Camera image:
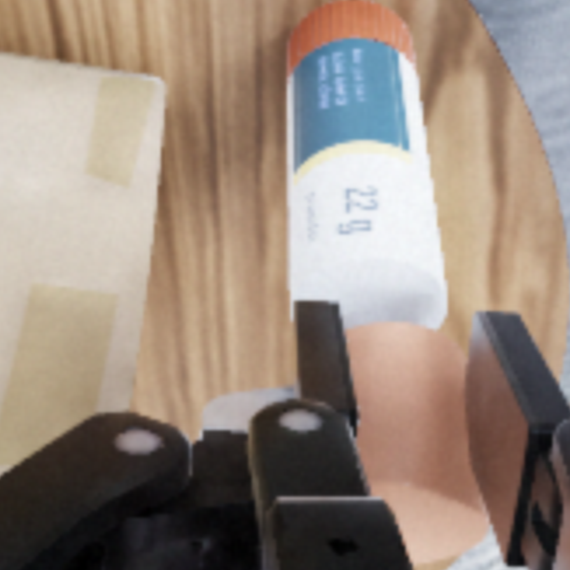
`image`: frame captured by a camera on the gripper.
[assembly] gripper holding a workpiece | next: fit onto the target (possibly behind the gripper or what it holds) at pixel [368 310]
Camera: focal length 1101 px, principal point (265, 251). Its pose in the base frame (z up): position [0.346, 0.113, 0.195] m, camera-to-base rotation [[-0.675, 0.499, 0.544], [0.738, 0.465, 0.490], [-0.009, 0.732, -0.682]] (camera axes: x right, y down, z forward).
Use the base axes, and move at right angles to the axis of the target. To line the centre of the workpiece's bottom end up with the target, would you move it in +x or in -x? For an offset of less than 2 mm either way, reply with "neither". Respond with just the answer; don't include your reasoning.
-x
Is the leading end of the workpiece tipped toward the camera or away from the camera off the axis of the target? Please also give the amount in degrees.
0 deg
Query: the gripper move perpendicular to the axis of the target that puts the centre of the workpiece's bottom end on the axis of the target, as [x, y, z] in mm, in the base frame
[-2.7, -6.4, 0.0]
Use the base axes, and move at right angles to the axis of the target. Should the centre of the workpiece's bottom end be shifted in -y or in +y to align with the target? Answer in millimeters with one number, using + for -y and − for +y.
6.4
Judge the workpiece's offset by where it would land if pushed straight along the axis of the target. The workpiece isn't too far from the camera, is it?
Yes, it is.
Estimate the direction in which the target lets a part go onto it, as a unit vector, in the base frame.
[0.00, 0.00, -1.00]
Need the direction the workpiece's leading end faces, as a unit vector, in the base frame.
[-0.01, 0.00, -1.00]
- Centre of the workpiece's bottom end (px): (385, 372)
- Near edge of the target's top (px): (364, 256)
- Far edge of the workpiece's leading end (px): (389, 418)
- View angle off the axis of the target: 50 deg
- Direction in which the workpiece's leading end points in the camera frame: [0.02, -0.74, 0.68]
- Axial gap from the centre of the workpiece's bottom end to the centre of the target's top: 8.4 mm
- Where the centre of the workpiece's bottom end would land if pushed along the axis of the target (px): (382, 333)
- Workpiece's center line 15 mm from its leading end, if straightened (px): (391, 447)
